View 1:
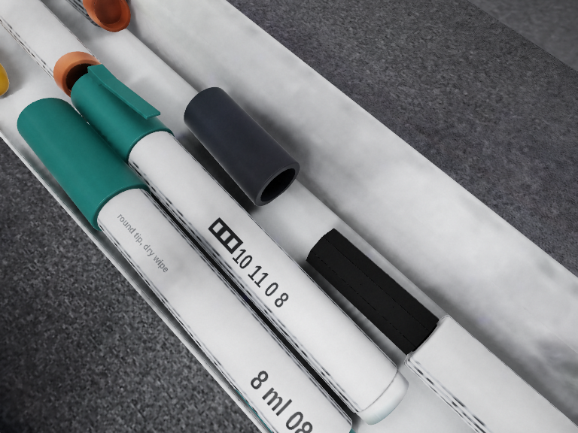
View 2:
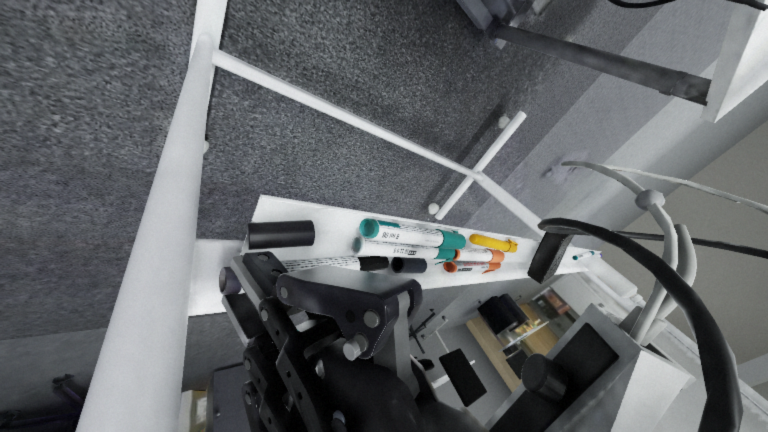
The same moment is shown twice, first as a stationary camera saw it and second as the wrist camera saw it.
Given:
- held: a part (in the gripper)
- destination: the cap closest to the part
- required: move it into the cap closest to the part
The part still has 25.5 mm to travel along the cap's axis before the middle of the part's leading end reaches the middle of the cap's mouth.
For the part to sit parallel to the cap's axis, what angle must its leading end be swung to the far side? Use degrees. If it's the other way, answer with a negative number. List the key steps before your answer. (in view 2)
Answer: Leading end at (383, 262)
50 mm back along its center line: (342, 266)
If it were straight, that would be at (341, 259)
The difference has a component of 1.9 px to the near side
At about 0.69 px/mm, that's 1.9 / 0.69 = 2.8 mm
Its rear end leans asin(2.8 / 50) = 3° that way, so its leading end points to the far side
Final answer: -3

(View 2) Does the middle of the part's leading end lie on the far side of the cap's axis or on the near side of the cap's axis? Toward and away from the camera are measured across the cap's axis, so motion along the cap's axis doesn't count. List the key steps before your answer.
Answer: View 2: leading end at (383, 262), cap at (397, 263)
View 1: leading end at (321, 245), cap at (277, 184)
Let g be the gap along the axis, d the offset away from view 2's camera, and s the offset downward in view 2
s ≈ -0.8 mm
In view 2 it looks 13.6 mm out along the axis: 0.68 g + 0.74 d = 13.6
In view 1 it looks 22.7 mm out along the axis: 0.94 g + 0.3 d - 0.14 s = 22.7
Solving: g = 25.7 mm, d = -5.2 mm
Final answer: Near side
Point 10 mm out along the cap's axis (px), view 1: (297, 205)
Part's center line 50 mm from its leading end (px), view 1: (461, 371)
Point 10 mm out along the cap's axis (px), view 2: (391, 263)
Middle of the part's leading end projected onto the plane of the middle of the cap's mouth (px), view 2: (401, 263)
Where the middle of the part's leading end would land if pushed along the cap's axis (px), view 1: (268, 187)
